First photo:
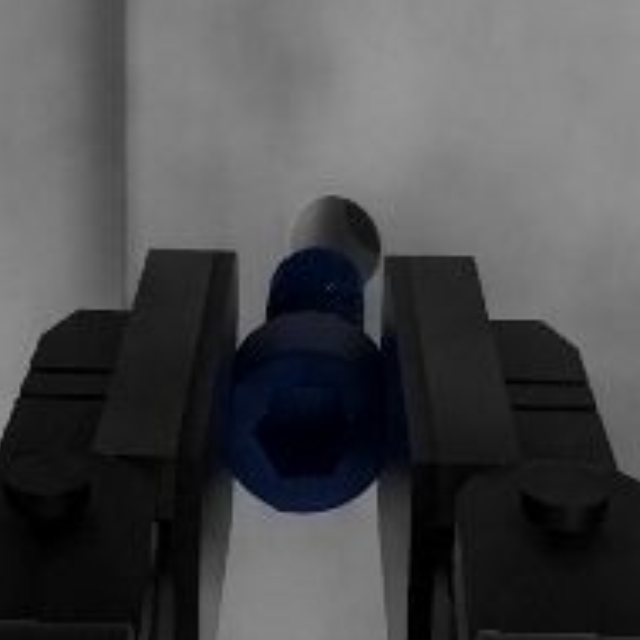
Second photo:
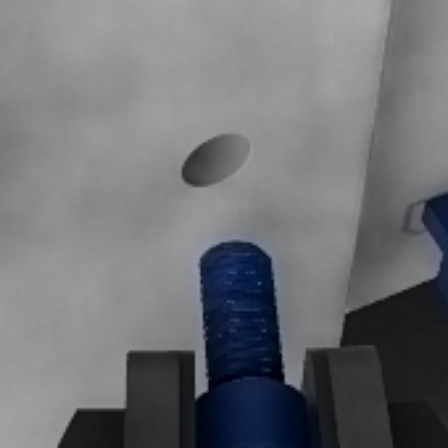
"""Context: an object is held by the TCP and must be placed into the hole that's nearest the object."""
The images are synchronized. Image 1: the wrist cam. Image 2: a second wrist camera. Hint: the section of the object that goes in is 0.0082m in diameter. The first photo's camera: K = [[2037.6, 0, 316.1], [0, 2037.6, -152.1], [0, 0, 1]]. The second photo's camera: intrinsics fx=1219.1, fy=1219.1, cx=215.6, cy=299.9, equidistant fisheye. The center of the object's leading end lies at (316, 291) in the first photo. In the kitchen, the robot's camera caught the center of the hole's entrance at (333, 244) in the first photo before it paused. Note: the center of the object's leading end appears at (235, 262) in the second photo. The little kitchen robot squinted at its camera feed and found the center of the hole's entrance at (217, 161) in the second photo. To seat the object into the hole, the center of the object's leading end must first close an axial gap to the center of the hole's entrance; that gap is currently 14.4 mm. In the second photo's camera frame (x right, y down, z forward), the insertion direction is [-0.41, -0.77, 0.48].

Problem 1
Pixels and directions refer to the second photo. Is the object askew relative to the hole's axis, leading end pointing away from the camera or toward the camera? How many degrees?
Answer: 12° away
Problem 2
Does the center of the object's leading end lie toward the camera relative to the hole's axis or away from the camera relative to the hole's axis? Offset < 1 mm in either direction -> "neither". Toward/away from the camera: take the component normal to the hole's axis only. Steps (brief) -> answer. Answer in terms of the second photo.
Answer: The second photo: leading end at (235, 262), hole at (217, 161)
The first photo: leading end at (316, 291), hole at (333, 244)
Let g be the gap along the axis, d the offset away from the second photo's camera, and s the offset to the right in the second photo
s ≈ -4.0 mm
In the second photo it looks 11.0 mm out along the axis: 0.82 g + 0.57 d + 0.01 s = 11.0
In the first photo it looks 2.6 mm across the axis (down is positive): -0.95 d - 0.3 s = 2.6
Solving: g = 14.5 mm, d = -1.5 mm
Answer: Toward
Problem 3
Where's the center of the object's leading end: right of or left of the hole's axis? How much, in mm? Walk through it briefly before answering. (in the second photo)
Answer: Leading end at (235, 262), hole at (217, 161)
Gap along the axis ≈ 14.4 mm
Pushed straight in, it lands at (184, 171)
Its miss has a component of 33.6 px left
Scale that way ≈ 8.31 px/mm
Offset = 33.6 / 8.31 = 4.0 mm
Answer: 4.0 mm left
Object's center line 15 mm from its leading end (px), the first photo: (311, 361)
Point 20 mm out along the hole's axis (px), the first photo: (244, 300)
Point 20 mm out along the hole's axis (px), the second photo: (291, 288)
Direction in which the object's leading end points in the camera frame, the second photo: [-0.06, -0.79, 0.61]
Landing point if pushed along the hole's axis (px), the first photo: (376, 251)
